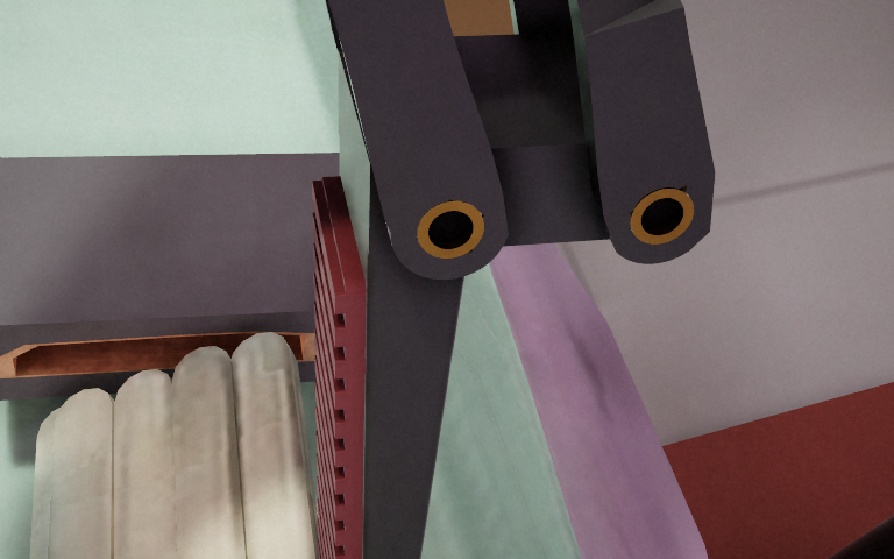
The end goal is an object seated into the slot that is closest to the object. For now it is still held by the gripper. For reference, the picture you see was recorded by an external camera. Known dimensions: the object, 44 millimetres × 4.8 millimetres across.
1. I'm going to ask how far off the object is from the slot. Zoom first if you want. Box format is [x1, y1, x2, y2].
[0, 79, 480, 559]
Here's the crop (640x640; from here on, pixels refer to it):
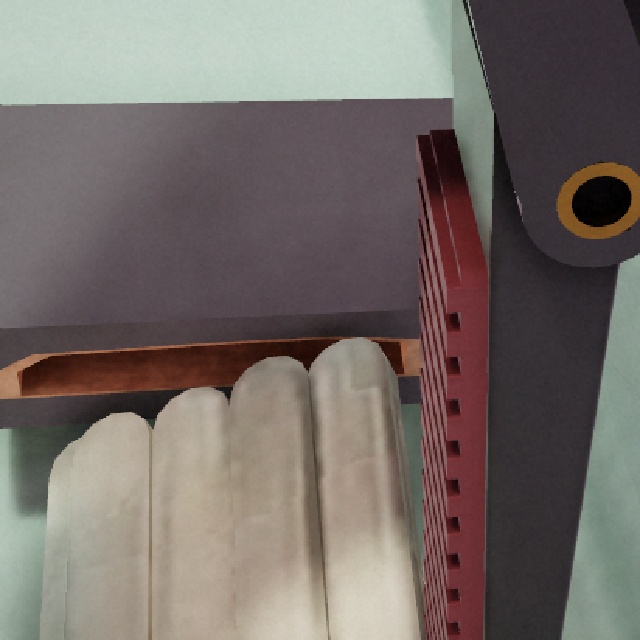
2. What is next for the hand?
Turn the object 23.6 degrees clockwise, as seen from its back end. Then push it straight in.
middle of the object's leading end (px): [220, 387]
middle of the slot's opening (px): [217, 365]
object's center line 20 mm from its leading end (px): [224, 520]
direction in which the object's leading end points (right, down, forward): [-0.18, -0.71, 0.68]
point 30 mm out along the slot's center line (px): [226, 570]
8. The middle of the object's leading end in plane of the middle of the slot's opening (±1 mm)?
no
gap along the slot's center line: 3.0 mm
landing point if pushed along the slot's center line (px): [219, 368]
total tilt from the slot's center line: 1.1 degrees
